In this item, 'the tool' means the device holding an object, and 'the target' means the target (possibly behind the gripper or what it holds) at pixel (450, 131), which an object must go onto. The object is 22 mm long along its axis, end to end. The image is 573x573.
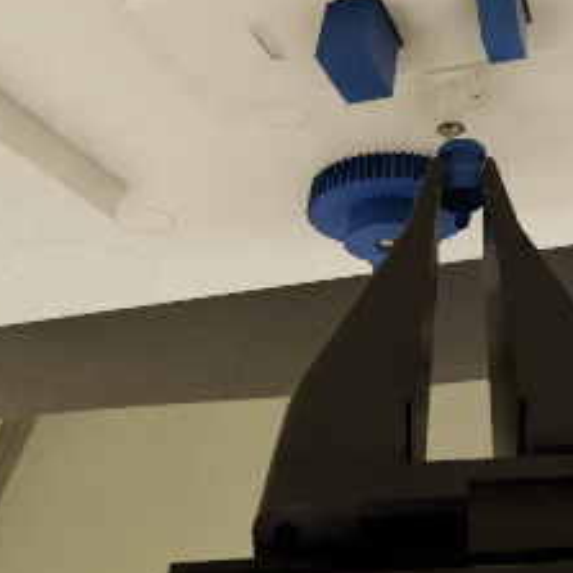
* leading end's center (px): (461, 152)
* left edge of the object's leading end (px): (436, 152)
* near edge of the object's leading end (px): (461, 136)
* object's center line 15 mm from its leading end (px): (461, 200)
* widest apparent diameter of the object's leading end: 50 px
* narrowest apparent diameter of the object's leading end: 31 px
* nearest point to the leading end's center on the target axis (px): (450, 148)
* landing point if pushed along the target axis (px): (461, 135)

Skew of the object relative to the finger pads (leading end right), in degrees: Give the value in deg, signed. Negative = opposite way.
0

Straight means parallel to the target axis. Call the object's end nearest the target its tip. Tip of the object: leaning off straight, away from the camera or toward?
Away

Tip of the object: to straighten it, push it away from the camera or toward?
Toward
